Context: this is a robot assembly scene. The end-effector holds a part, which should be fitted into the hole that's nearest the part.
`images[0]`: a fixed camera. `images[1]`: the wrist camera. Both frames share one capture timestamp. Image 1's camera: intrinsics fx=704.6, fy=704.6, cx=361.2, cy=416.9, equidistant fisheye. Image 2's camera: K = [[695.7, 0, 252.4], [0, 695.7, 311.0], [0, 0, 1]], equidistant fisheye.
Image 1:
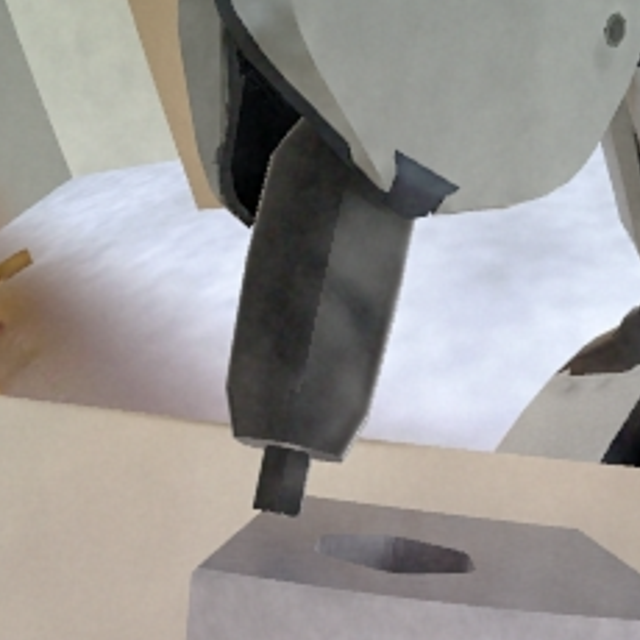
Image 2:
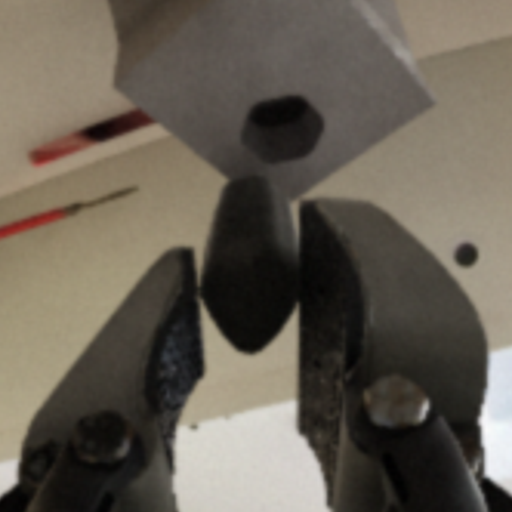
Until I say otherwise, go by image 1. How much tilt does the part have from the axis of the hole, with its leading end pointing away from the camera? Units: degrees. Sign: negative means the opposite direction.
-12

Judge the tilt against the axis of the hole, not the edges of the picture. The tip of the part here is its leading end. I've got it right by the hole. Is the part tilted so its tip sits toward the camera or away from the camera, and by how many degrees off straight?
Tip toward the camera, 12°

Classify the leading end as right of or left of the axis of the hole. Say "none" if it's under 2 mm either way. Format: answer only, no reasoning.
left

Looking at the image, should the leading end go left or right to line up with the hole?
right

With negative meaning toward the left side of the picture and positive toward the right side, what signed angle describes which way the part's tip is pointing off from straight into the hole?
-4°

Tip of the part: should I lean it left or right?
Right.

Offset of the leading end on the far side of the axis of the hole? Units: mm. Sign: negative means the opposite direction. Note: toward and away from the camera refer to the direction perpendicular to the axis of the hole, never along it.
-3.9

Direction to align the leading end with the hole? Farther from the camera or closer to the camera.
farther

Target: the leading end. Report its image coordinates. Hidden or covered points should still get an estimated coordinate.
[276, 513]

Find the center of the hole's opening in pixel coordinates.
[394, 552]

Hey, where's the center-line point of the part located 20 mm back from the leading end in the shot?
[312, 337]

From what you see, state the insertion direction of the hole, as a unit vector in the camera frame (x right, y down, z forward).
[-0.13, 0.99, 0.03]

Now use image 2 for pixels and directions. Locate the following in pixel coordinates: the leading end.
[252, 183]

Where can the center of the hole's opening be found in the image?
[282, 130]

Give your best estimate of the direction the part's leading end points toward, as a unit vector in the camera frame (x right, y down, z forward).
[0.01, -0.62, 0.78]

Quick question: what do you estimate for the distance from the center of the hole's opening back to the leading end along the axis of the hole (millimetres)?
3.5

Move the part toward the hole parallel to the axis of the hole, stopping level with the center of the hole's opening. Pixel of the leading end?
[251, 174]

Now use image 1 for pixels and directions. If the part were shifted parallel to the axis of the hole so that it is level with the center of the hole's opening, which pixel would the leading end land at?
[272, 544]

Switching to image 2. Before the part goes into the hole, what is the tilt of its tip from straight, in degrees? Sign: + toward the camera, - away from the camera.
-12°

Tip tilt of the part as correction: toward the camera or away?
As correction, the tip should be tilted 12° toward the camera.
